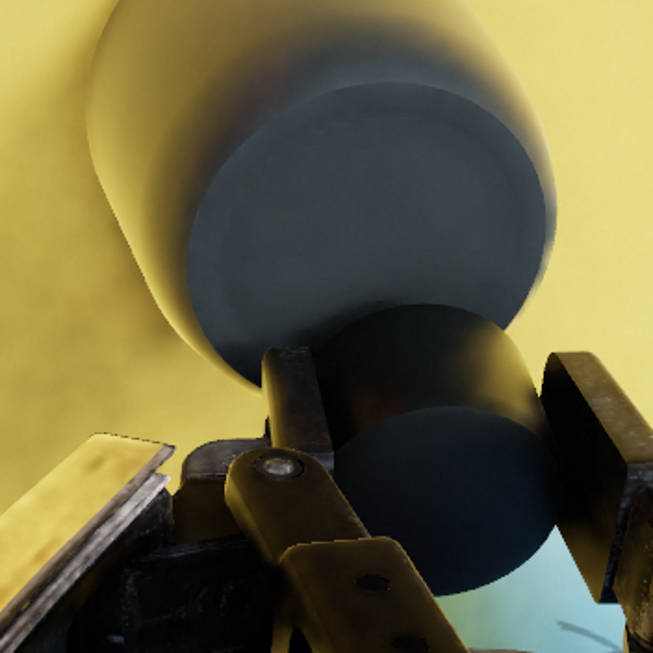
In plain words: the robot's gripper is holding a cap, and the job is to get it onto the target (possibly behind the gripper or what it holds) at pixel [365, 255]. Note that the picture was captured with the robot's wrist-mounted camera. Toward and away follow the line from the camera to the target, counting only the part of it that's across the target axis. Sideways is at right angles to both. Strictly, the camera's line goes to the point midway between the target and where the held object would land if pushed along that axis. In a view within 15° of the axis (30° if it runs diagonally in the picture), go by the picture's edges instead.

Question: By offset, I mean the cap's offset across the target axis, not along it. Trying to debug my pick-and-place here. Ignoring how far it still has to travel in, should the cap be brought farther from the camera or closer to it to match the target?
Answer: Closer
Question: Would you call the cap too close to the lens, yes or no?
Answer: No
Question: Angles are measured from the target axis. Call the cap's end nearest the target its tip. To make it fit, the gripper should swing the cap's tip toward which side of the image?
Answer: Left
